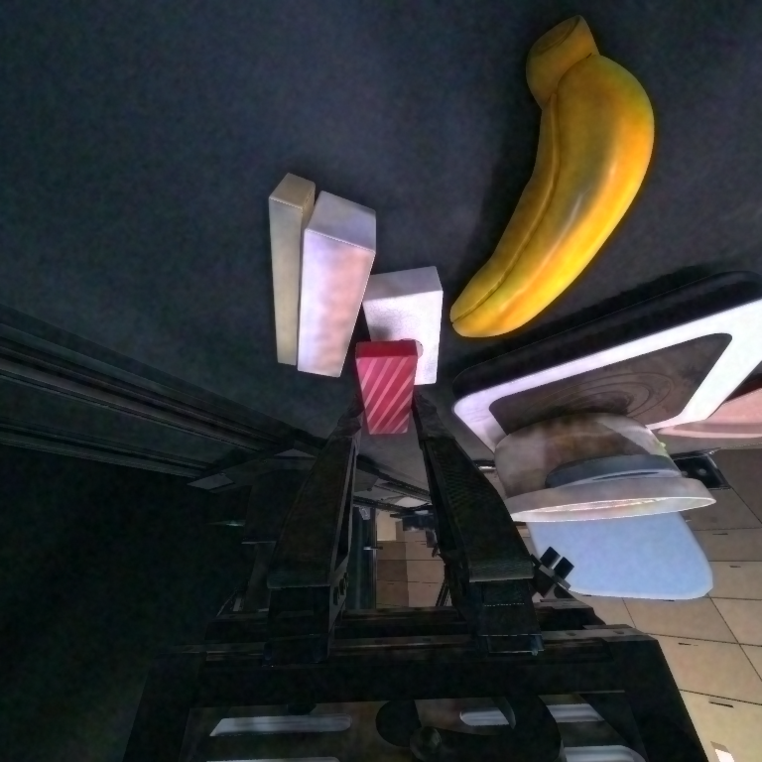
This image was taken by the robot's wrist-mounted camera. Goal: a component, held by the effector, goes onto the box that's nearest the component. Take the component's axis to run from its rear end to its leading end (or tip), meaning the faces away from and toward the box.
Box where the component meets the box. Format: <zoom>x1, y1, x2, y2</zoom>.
<zoom>320, 320, 460, 460</zoom>
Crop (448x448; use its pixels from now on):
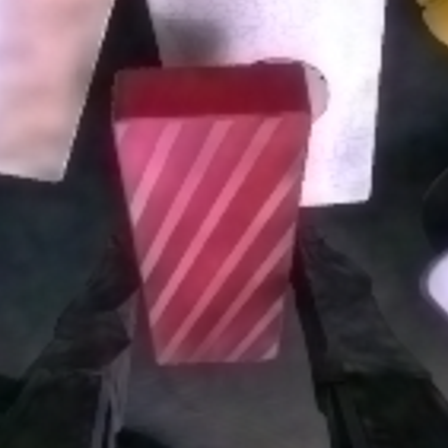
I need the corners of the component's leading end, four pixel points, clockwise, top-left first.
[112, 67], [306, 59], [273, 319], [155, 323]
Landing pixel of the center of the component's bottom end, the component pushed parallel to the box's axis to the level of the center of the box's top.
[209, 143]
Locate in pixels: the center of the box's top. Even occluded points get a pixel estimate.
[273, 101]
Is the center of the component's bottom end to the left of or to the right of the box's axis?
left
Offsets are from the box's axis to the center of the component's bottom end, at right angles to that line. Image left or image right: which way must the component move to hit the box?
Image right
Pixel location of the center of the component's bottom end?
[212, 223]
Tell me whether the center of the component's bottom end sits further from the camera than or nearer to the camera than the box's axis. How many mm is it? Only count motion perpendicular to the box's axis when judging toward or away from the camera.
further, 9.9 mm
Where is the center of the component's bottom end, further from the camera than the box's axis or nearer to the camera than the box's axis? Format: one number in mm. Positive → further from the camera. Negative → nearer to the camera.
9.9
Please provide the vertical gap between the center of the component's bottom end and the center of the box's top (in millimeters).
17.6 mm
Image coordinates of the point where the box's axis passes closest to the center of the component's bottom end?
[282, 183]
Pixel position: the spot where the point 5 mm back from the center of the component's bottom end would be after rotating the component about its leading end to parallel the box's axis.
[213, 248]
